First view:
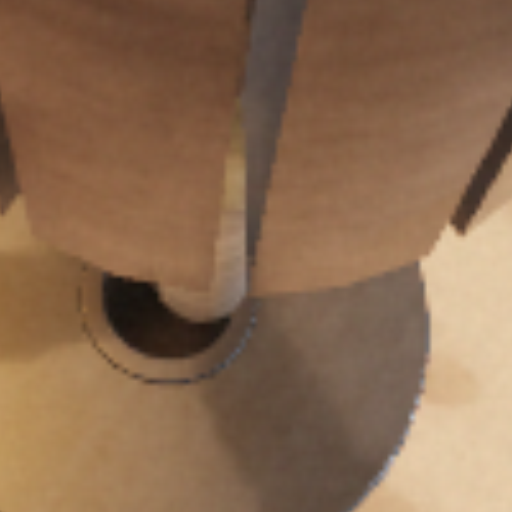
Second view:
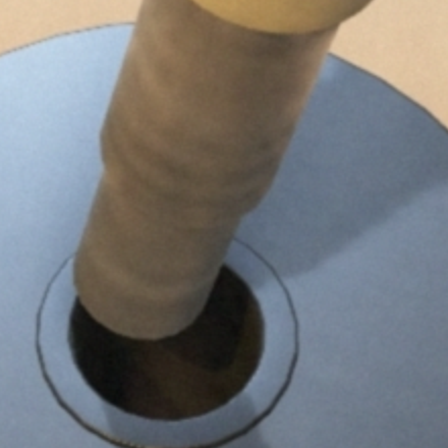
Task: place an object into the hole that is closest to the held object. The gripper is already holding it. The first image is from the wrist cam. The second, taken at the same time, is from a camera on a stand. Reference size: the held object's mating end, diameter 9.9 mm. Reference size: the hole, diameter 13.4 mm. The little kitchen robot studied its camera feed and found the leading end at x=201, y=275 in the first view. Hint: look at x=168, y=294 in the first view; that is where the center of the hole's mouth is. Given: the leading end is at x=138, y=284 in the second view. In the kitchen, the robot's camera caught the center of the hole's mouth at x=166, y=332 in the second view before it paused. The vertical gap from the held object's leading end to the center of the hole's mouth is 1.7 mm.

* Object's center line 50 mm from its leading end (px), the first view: x=219, y=96
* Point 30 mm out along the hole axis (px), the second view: x=163, y=112
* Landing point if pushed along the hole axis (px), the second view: x=138, y=294
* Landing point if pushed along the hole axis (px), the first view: x=200, y=282
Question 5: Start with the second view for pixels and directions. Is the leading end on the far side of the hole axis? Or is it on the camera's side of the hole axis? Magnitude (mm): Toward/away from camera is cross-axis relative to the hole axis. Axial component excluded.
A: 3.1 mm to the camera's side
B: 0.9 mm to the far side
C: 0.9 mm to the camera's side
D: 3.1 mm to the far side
D
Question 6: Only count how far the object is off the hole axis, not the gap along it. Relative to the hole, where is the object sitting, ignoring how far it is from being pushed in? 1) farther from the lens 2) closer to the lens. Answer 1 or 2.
1
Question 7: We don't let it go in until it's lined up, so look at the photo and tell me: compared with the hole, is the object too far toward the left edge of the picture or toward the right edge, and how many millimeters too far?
Toward the left edge, 2.0 mm
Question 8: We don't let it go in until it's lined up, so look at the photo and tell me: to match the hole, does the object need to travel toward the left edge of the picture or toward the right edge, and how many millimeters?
Toward the right edge, 2.0 mm
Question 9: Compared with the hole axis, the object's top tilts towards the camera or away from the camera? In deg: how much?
0°
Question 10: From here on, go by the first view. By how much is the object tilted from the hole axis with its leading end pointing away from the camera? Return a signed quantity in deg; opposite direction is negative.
11
